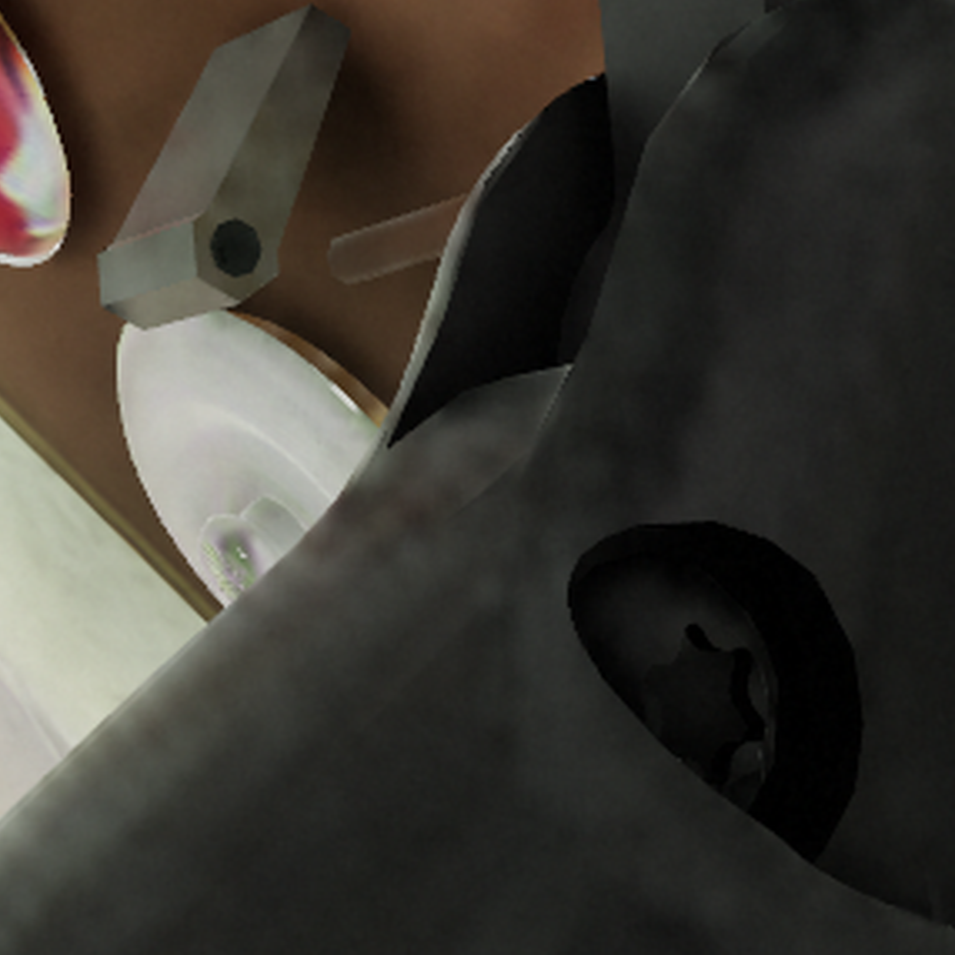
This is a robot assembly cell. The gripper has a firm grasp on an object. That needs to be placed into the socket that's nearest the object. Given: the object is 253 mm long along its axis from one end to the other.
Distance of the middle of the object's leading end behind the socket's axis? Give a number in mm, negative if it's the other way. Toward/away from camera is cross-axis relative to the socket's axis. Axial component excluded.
5.0
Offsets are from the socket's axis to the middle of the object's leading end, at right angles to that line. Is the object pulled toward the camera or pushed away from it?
pushed
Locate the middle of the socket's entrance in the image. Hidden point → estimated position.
(236, 248)
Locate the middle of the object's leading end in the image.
(341, 261)
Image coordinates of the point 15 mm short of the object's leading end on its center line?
(400, 242)
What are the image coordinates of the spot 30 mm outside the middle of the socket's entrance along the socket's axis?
(347, 212)
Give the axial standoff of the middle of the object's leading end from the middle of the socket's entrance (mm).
16.8
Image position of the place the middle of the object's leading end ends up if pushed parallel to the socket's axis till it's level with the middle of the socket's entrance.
(279, 279)
